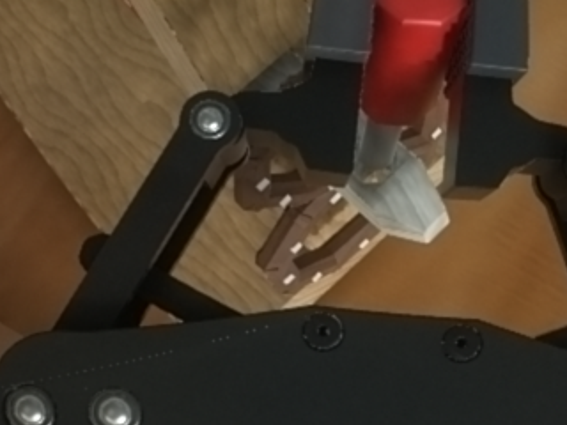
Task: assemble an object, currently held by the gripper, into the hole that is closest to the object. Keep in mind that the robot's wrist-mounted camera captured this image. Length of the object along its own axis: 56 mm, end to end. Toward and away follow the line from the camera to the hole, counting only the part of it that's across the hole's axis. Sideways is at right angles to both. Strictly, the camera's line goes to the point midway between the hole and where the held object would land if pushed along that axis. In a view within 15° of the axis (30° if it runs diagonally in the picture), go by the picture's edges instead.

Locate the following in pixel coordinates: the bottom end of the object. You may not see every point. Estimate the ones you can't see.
(372, 164)

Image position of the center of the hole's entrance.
(371, 162)

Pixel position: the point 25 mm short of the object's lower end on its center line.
(391, 98)

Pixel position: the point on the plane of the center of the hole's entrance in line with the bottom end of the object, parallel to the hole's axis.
(373, 167)

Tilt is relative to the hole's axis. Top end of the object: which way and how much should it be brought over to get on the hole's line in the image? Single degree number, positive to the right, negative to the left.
-15.7°

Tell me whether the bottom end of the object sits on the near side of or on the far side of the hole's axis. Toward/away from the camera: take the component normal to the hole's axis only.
Near side

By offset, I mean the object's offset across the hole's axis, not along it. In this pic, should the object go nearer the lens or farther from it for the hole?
Farther
